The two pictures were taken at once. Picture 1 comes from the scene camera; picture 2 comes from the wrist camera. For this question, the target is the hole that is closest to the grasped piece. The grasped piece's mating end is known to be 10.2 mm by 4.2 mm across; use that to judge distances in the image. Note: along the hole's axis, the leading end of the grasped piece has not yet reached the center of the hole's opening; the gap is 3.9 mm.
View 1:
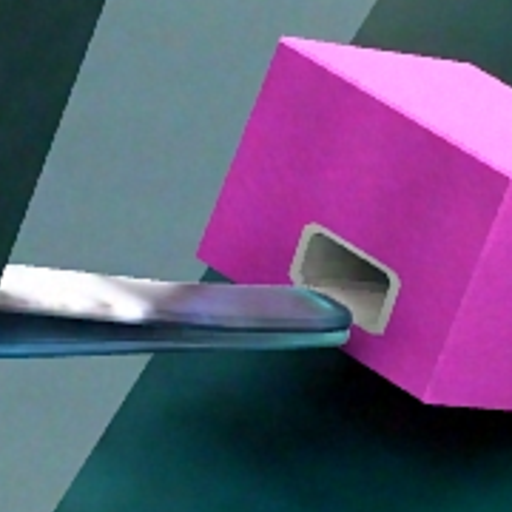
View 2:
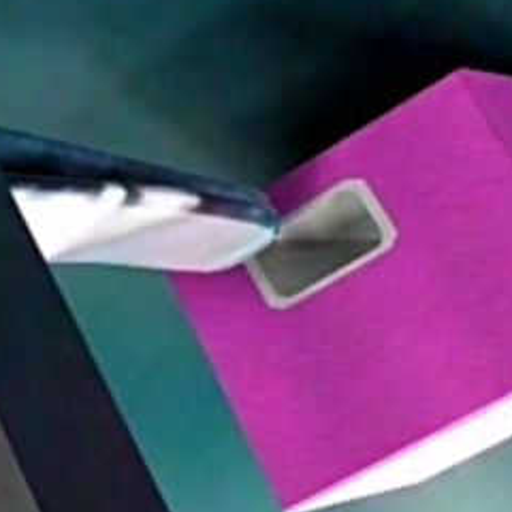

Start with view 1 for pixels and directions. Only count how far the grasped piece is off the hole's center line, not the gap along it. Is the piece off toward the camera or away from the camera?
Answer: toward the camera
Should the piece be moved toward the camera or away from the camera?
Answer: away from the camera
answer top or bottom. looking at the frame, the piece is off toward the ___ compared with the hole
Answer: bottom
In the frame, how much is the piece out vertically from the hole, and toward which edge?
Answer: 4 mm, toward the bottom edge
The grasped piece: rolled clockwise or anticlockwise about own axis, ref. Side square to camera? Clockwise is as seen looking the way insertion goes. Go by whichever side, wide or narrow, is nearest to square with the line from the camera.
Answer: clockwise
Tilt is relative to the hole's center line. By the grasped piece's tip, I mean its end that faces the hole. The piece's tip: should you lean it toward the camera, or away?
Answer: away
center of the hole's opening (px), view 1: [344, 278]
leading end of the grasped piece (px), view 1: [332, 315]
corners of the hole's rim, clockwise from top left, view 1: [314, 228], [394, 277], [374, 329], [294, 279]
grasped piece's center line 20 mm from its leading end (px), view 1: [184, 312]
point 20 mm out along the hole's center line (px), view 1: [204, 264]
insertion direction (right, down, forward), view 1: [0.66, 0.07, 0.75]
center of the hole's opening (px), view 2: [316, 244]
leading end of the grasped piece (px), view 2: [248, 236]
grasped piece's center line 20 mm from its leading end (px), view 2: [126, 219]
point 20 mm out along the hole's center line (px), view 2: [204, 245]
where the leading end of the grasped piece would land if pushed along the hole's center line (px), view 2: [269, 236]
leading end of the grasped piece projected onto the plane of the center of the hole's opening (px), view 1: [359, 318]
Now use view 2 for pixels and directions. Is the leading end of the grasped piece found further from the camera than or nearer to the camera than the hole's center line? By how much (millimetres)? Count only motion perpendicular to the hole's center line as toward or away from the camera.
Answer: 4 mm further
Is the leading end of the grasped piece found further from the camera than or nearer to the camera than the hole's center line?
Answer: further
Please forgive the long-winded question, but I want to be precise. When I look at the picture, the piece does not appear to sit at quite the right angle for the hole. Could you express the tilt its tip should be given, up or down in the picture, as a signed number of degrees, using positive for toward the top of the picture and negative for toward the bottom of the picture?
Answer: +3.7°
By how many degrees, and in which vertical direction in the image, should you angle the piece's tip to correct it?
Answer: 3.7° up
